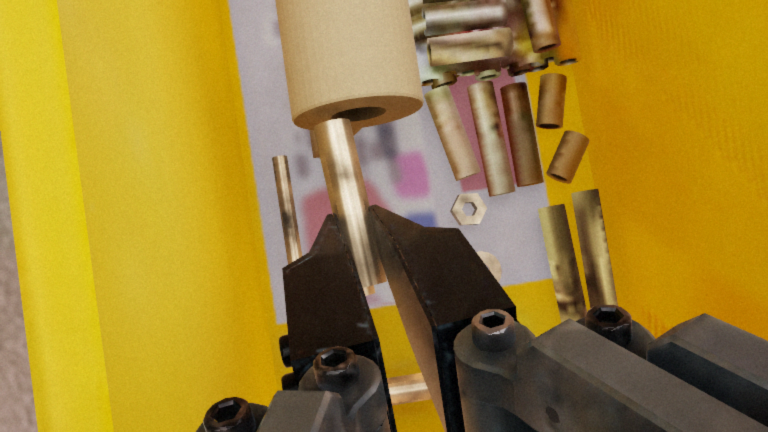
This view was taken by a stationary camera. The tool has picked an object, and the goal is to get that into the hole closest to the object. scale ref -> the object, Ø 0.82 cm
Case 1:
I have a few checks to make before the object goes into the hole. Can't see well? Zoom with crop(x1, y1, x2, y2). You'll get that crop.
crop(250, 70, 460, 280)
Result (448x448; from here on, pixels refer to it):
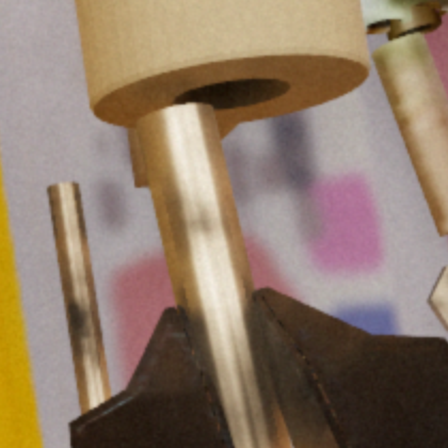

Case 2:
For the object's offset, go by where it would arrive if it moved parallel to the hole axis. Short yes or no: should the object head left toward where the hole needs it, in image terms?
No

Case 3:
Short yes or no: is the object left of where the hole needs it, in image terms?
Yes

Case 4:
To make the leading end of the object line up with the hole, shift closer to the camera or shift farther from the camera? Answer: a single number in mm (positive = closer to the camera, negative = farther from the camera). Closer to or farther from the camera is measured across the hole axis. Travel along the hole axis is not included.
-4.6

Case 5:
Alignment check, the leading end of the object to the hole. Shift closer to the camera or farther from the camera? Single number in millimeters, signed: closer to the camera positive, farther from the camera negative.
-4.6

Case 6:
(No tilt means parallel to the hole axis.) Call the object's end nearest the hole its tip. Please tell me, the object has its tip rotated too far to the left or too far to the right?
Too far to the left.
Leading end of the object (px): (174, 115)
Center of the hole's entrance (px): (231, 95)
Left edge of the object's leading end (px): (135, 124)
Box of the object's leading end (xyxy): [135, 103, 213, 128]
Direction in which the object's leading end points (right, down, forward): [-0.23, -0.97, 0.07]
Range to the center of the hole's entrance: 14.4 cm
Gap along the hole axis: 2.4 mm
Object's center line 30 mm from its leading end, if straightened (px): (215, 398)
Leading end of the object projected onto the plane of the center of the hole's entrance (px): (170, 93)
